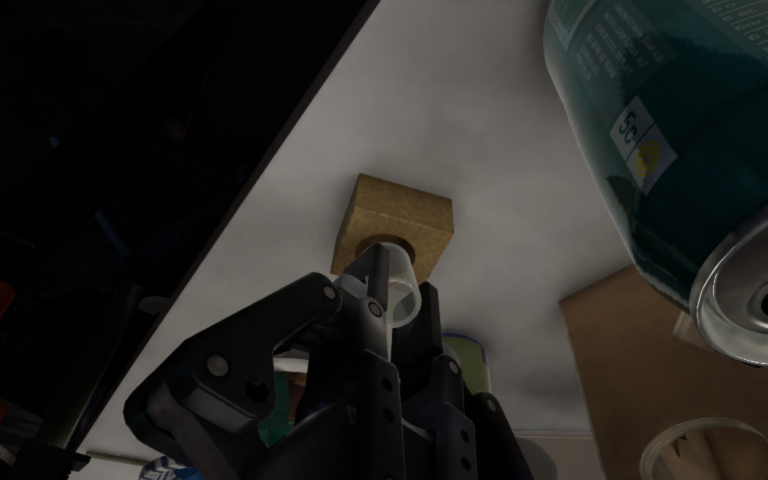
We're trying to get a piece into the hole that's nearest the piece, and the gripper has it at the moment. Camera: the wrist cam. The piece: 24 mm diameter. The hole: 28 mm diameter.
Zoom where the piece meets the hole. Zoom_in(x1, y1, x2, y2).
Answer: zoom_in(290, 200, 470, 380)
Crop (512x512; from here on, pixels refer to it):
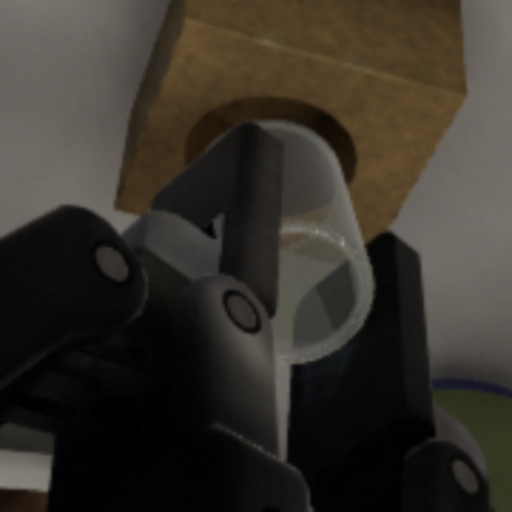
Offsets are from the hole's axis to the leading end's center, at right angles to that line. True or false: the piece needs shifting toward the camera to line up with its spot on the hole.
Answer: False
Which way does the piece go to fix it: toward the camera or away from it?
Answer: Away from the camera, 1.6 mm.
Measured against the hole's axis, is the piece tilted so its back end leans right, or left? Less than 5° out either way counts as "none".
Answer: right
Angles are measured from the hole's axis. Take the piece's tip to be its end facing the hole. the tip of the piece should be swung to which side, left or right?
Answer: right
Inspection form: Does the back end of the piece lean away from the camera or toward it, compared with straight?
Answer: The back end leans 21° toward the camera.
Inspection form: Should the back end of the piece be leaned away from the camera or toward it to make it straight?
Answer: The back end should be leaned 21° away from the camera.
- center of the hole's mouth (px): [270, 159]
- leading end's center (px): [266, 189]
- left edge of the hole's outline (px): [183, 152]
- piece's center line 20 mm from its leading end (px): [282, 252]
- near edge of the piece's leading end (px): [267, 119]
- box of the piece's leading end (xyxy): [190, 119, 342, 256]
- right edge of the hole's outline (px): [356, 165]
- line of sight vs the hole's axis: 46°
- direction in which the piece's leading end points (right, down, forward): [-0.11, -0.41, 0.91]
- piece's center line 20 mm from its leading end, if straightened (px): [259, 290]
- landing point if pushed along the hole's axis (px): [269, 152]
